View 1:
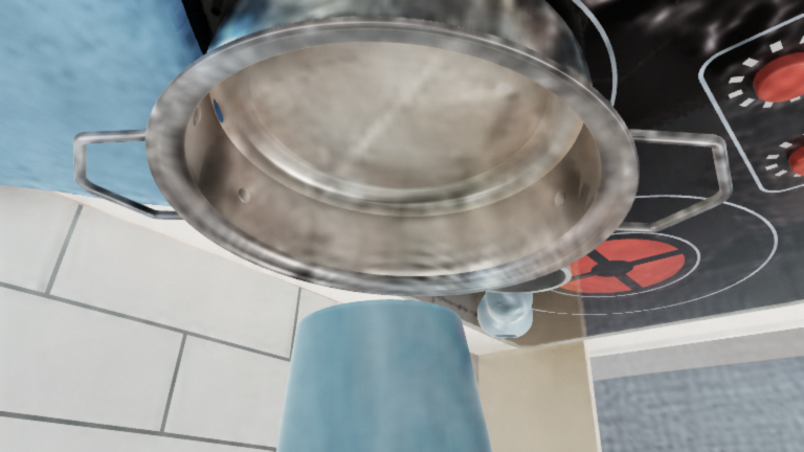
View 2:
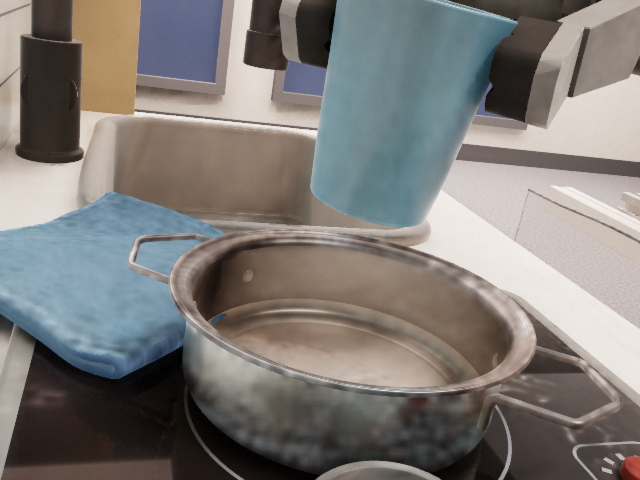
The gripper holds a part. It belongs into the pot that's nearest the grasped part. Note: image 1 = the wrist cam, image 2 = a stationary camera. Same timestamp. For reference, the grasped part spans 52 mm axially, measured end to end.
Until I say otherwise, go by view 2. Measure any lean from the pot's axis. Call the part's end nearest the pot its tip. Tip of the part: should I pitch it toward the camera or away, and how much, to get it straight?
Toward, 2.7°

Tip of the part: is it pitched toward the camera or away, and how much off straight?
Away, 2.7°

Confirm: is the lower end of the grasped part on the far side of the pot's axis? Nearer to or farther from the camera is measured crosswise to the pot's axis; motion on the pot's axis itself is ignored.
No

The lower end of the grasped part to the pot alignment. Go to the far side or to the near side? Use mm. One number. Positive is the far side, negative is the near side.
1

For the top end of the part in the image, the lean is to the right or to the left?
right

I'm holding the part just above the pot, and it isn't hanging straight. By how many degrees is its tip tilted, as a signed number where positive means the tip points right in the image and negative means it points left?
-5.5°

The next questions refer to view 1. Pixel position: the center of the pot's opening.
[384, 207]

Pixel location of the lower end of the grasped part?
[379, 327]

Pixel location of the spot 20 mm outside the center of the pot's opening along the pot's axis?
[377, 293]

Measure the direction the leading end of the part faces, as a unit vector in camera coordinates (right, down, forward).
[-0.06, -0.88, 0.48]

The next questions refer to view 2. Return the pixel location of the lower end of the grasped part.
[368, 201]

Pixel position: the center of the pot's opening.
[349, 290]

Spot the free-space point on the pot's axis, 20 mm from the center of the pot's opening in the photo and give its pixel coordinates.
[361, 223]

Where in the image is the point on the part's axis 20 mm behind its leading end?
[390, 128]

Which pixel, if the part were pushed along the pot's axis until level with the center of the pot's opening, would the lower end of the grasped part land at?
[351, 292]

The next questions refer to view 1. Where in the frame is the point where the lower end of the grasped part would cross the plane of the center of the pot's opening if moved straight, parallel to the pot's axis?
[388, 209]

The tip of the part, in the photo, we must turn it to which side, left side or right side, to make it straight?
right
